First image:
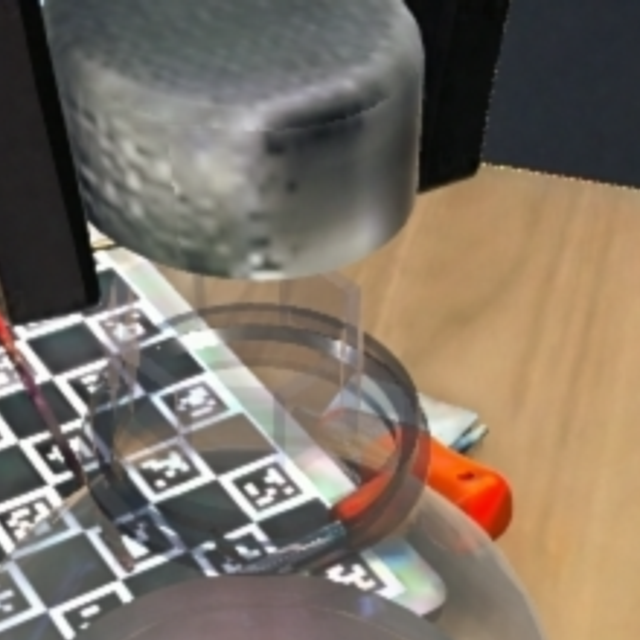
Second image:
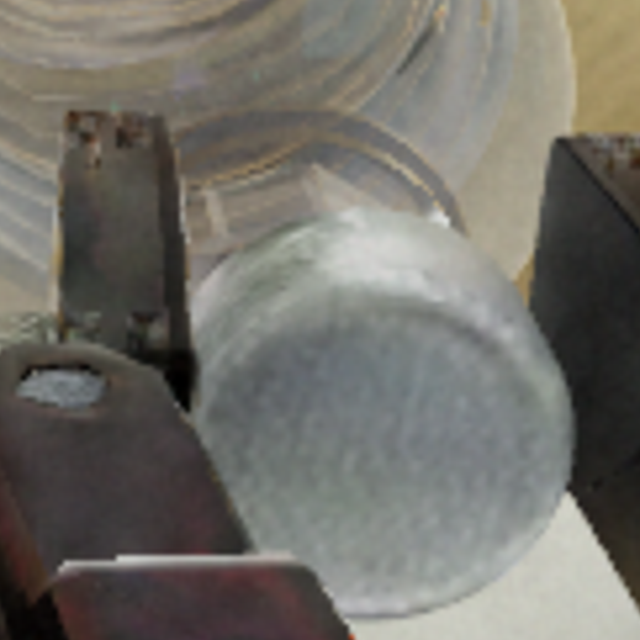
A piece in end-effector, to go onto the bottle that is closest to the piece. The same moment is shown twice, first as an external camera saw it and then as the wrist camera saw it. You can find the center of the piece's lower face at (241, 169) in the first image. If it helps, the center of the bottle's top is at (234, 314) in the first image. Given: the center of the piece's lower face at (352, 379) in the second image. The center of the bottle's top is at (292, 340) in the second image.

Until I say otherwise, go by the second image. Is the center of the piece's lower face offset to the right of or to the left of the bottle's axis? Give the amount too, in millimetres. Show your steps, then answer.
Leading end at (352, 379), bottle at (292, 340)
Gap along the axis ≈ 10.2 mm
Pushed straight on, it lands at (328, 308)
Its miss has a component of 44.1 px to the right
Scale that way ≈ 13.91 px/mm
Offset = 44.1 / 13.91 = 3.2 mm
Final answer: right, 3.2 mm
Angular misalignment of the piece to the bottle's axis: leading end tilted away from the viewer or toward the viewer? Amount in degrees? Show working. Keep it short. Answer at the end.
If it were straight, the piece would be seen about 32° from end-on
It's seen about 33° from end-on
Its rear end leans 33 - 32 = 1° away from the viewer, so its leading end points toward the viewer
Final answer: toward, 1°
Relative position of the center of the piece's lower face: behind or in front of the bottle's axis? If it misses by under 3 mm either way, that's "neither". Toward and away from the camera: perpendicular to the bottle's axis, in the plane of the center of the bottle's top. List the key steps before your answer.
The second image: leading end at (352, 379), bottle at (292, 340)
The first image: leading end at (241, 169), bottle at (234, 314)
Let g be the gap along the axis, d the offset away from the second image's camera, and s the offset to the right in the second image
s ≈ 3.2 mm
In the second image it looks 3.7 mm out along the axis: 0.5 g + 0.86 d - 0.01 s = 3.7
In the first image it looks 10.2 mm out along the axis: 0.8 g - 0.41 d + 0.45 s = 10.2
Solving: g = 10.1 mm, d = -1.6 mm
Final answer: neither
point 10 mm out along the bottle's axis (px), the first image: (230, 199)
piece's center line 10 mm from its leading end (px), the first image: (240, 34)
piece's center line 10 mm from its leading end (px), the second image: (379, 461)
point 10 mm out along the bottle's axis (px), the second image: (313, 411)
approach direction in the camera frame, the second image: [-0.03, -0.35, 0.93]
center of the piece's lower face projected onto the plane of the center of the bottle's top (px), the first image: (244, 286)
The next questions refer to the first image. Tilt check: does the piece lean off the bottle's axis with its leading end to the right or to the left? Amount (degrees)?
left, 1°
